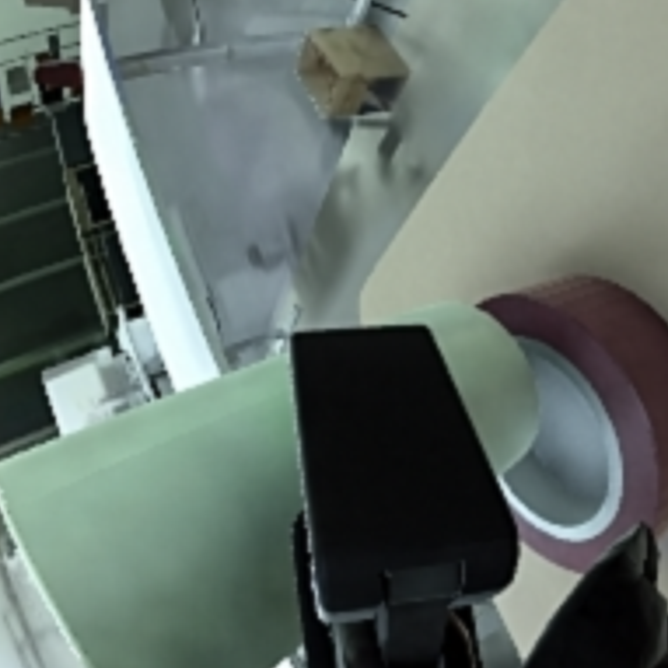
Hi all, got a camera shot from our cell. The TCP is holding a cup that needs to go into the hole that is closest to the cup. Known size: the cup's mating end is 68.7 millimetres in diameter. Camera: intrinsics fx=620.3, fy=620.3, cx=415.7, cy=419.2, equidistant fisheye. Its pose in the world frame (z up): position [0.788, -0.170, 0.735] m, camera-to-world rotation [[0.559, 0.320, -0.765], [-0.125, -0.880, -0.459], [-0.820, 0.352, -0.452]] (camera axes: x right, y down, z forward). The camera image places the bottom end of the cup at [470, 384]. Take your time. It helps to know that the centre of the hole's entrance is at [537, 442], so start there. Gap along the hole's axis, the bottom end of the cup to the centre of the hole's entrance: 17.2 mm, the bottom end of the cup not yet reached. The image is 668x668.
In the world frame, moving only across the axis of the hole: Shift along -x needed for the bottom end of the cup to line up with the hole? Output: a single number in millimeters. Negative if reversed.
-16.8
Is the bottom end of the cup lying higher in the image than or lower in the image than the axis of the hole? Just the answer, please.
higher
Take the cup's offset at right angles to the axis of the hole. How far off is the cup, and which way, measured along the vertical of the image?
30.7 mm toward the top
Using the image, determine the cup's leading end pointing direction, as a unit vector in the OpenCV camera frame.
[0.71, -0.41, 0.58]
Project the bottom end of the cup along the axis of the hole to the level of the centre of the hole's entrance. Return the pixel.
[505, 370]
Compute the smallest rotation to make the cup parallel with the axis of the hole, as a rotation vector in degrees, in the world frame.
[0, -10, 0]
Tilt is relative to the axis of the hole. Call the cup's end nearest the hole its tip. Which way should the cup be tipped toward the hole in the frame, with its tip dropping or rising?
dropping
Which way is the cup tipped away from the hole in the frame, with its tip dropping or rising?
rising
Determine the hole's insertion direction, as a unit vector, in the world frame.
[0.00, 0.00, -1.00]
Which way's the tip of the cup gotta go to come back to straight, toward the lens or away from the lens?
Toward
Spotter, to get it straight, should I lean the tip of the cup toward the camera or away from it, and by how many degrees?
Toward the camera, 8°
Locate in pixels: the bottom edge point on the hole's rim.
[575, 526]
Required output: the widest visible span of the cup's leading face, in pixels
174
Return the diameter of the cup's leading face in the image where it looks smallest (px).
115
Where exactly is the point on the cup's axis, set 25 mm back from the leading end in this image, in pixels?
[424, 411]
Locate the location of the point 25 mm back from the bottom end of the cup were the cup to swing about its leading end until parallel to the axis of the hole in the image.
[415, 407]
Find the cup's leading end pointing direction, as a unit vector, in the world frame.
[-0.18, 0.01, -0.98]
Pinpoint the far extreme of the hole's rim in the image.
[491, 459]
